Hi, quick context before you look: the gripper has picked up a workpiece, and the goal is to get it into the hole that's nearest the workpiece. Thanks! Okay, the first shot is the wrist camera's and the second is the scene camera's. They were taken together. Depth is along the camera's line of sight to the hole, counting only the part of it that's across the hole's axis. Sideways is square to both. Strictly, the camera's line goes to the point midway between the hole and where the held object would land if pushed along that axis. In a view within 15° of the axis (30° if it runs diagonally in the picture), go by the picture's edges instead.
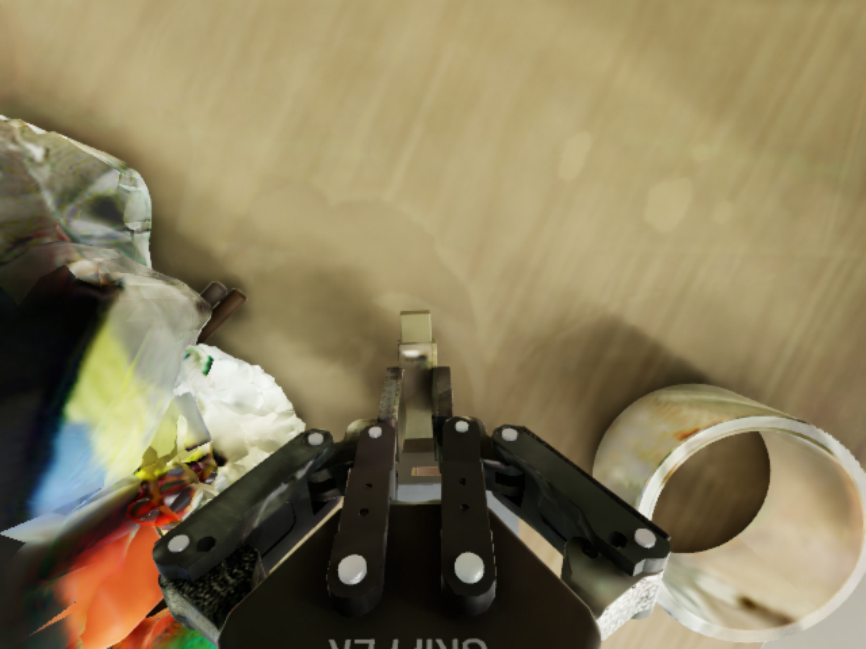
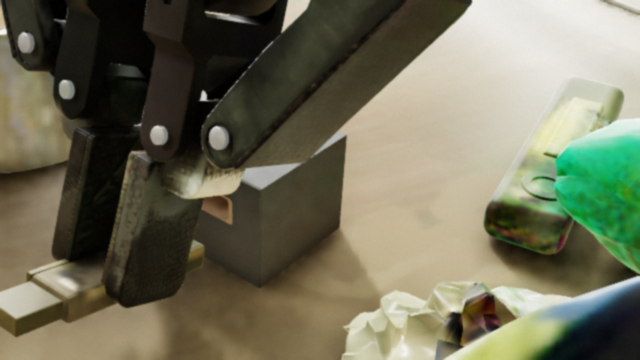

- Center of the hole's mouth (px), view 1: (433, 470)
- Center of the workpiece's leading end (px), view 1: (421, 434)
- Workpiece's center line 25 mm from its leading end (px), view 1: (418, 382)
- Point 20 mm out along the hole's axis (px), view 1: (432, 425)
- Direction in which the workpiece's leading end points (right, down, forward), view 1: [0.03, 0.94, 0.33]
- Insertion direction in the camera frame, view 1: [0.04, 0.99, 0.11]
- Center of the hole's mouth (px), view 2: (207, 199)
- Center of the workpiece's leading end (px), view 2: (184, 245)
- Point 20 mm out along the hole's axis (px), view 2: (154, 232)
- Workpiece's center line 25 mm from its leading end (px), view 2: (112, 273)
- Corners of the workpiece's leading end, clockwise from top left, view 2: (165, 223), (206, 244), (204, 267), (163, 246)
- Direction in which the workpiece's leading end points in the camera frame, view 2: [0.58, -0.21, 0.79]
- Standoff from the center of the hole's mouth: 14.2 mm
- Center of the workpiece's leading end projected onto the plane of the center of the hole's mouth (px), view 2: (221, 221)
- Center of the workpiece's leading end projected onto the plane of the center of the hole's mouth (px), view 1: (422, 466)
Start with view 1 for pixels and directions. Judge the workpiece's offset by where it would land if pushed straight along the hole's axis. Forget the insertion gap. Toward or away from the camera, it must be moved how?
Toward the camera
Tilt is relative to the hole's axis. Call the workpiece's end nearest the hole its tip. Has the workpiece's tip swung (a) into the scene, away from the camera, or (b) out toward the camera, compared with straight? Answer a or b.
a
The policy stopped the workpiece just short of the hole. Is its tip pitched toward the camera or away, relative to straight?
Its tip is pitched away from the camera.
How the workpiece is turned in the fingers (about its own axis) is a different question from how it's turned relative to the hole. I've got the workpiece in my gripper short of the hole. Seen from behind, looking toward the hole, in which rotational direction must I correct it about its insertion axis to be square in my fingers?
Clockwise
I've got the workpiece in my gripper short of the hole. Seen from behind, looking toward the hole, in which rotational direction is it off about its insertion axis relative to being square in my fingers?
Counter-clockwise
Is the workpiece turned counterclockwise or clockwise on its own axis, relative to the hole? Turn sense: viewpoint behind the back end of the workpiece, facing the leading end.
Counterclockwise
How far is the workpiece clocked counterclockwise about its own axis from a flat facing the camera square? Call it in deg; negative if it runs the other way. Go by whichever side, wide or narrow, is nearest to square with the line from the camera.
0
